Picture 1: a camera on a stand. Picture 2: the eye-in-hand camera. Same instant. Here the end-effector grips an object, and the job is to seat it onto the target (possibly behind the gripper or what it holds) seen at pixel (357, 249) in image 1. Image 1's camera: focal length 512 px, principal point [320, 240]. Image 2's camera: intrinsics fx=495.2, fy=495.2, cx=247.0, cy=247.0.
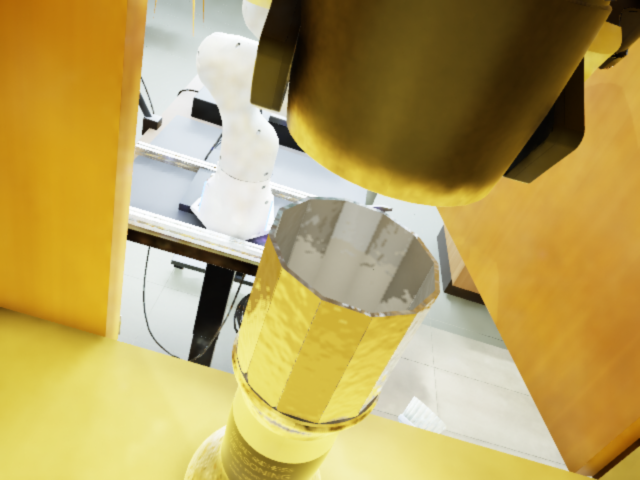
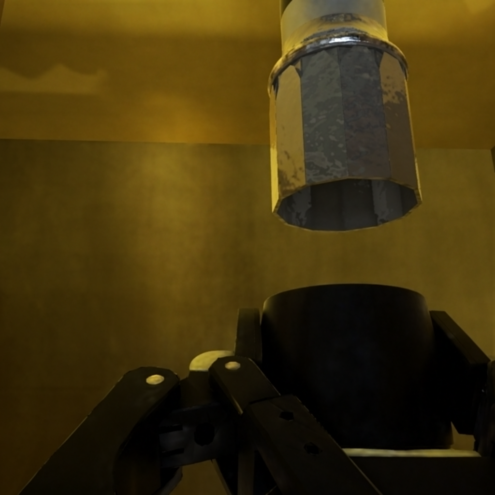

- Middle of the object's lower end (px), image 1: [389, 146]
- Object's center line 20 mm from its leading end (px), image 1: [421, 65]
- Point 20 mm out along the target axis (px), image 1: [383, 190]
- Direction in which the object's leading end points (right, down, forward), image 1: [-0.27, 0.77, 0.58]
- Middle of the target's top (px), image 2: [345, 208]
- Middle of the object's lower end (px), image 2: [342, 302]
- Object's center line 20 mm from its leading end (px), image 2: [345, 365]
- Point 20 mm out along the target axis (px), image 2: [349, 264]
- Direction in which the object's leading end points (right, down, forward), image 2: [0.01, -0.95, 0.32]
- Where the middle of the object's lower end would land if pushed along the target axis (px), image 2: [335, 209]
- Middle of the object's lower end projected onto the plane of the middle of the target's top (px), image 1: [346, 248]
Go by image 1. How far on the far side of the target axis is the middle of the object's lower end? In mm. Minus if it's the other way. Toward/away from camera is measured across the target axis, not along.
-1.5
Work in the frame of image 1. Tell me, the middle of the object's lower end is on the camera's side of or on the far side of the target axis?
Camera's side
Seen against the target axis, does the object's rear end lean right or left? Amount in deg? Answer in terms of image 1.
1 deg left
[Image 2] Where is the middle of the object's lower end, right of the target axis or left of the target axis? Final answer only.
Left
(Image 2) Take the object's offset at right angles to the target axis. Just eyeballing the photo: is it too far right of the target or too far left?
It's too far left.
